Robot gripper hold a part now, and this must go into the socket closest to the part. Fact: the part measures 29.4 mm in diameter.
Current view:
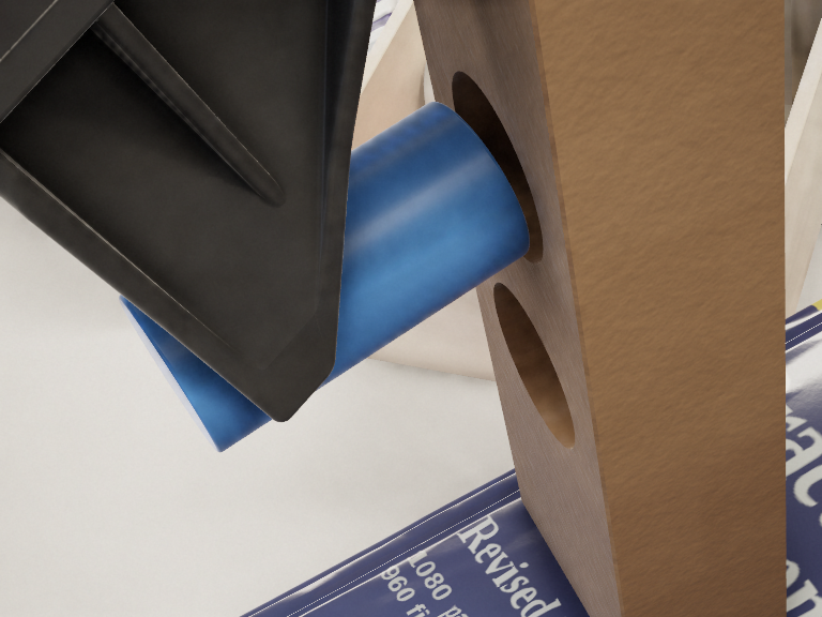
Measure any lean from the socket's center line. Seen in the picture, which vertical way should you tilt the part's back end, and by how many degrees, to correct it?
Up, 9.0°

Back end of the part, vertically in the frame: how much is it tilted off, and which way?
9.0°, down

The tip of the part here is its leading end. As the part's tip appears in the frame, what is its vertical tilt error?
Tip tilted up

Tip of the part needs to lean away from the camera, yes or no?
No

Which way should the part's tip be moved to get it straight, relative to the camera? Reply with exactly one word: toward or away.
toward

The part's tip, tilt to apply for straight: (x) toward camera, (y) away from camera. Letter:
x
